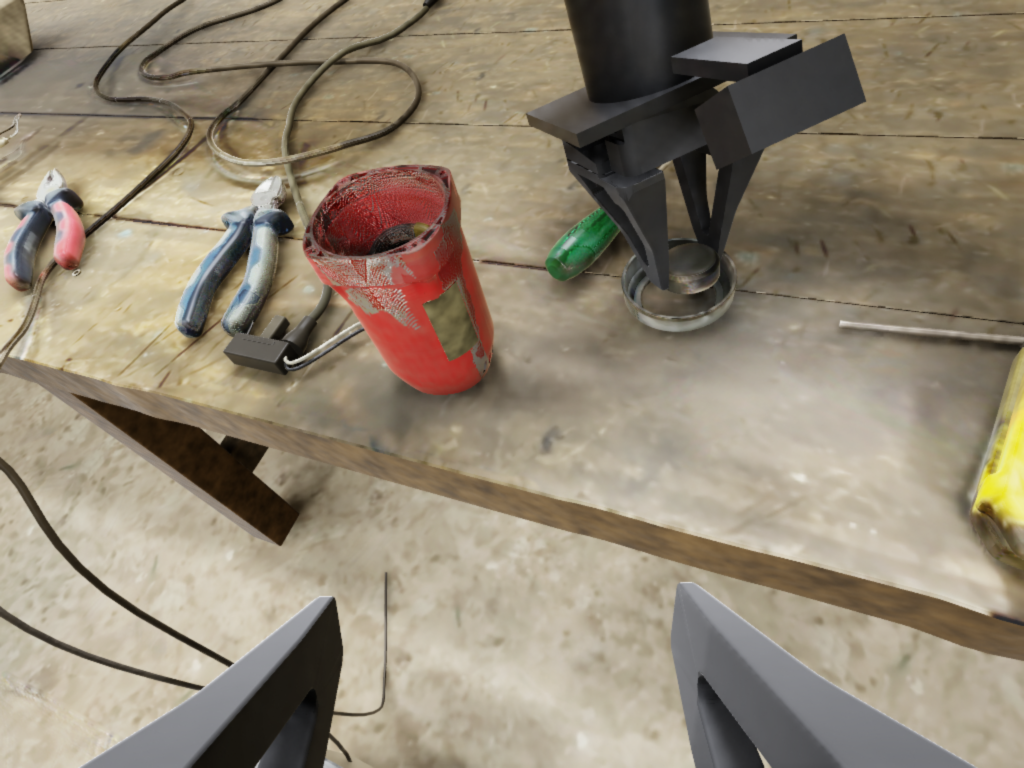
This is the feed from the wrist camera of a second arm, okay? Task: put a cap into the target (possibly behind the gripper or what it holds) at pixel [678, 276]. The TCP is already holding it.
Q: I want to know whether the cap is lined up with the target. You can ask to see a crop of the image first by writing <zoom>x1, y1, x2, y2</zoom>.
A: <zoom>540, 150, 780, 390</zoom>
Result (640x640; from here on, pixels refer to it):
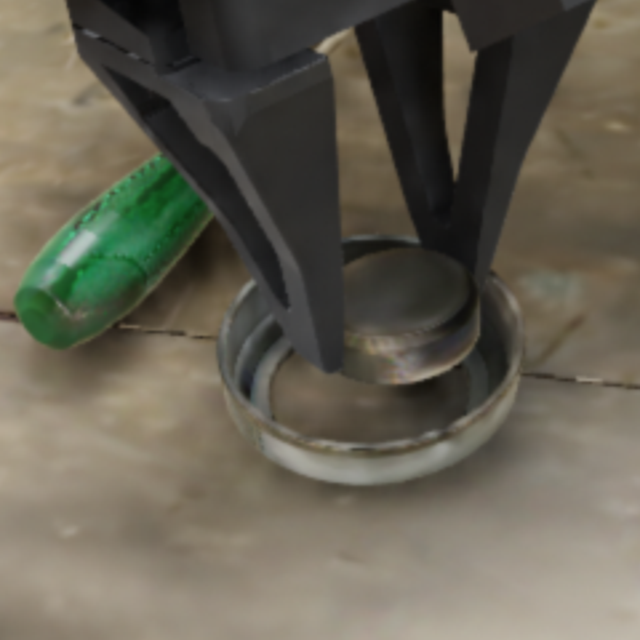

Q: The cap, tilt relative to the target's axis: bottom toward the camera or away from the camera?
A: toward

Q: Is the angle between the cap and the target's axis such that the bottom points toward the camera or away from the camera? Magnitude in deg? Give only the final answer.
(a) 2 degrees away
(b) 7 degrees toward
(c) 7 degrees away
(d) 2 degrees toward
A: b

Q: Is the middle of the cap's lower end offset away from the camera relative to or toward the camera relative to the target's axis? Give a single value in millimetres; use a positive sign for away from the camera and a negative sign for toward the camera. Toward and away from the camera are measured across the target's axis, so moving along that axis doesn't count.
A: -7.3

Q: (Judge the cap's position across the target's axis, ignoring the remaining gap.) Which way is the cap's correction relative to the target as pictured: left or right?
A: Left

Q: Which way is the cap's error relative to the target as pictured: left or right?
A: Right

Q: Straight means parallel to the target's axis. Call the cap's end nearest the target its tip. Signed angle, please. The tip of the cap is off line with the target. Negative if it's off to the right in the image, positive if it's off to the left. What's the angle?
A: -5°

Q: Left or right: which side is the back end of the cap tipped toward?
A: Left
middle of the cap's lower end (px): (397, 335)
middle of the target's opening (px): (368, 336)
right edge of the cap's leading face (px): (480, 328)
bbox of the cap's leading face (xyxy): [318, 287, 479, 386]
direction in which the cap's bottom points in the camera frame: [0.27, 0.67, 0.69]
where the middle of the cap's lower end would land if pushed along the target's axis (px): (397, 360)
